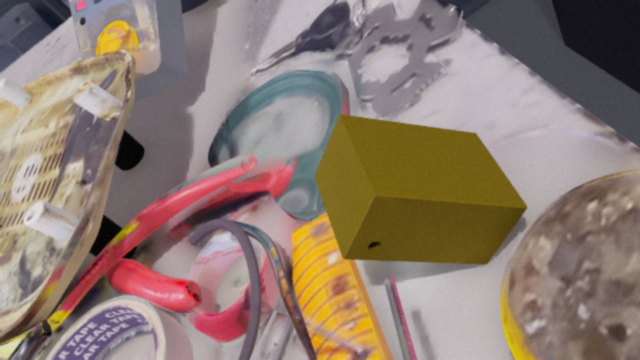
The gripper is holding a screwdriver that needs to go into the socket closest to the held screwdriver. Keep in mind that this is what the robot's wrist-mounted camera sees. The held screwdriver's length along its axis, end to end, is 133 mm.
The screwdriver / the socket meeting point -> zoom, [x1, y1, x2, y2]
[310, 170, 500, 360]
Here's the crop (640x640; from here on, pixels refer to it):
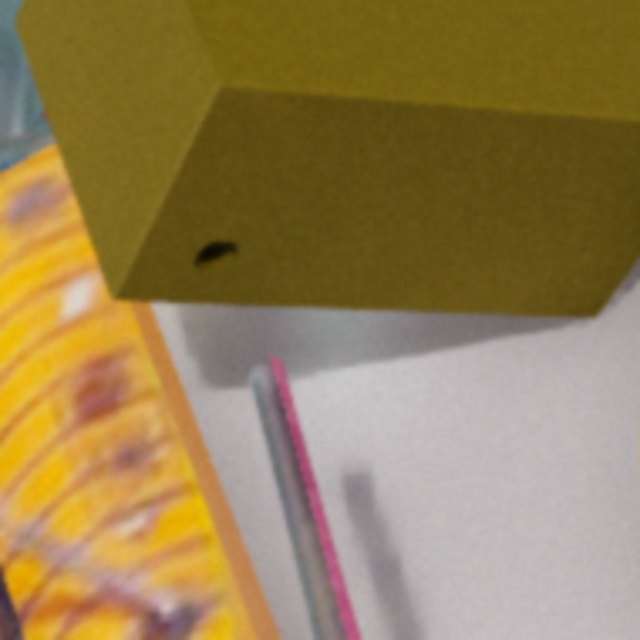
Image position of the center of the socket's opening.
x=217, y=255
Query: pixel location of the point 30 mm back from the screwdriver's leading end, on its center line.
x=327, y=574
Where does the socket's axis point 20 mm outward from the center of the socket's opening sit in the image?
x=273, y=392
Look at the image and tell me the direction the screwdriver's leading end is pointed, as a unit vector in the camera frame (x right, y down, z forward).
[-0.09, -0.47, 0.88]
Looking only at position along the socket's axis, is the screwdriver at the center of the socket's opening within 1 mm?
no
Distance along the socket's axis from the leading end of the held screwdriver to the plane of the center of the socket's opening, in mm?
23 mm
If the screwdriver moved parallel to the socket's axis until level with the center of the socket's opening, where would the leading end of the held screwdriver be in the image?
x=201, y=213
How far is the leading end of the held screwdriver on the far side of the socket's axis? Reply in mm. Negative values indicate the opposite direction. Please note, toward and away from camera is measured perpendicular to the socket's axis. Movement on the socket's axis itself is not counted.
-8
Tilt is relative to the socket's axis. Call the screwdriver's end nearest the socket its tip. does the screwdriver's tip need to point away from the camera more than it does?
no
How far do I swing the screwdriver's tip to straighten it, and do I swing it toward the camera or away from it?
16°, toward the camera
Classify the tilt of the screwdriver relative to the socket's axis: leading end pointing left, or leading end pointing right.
right
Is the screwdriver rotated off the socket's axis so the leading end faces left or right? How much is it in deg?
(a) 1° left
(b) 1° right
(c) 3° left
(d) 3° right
d
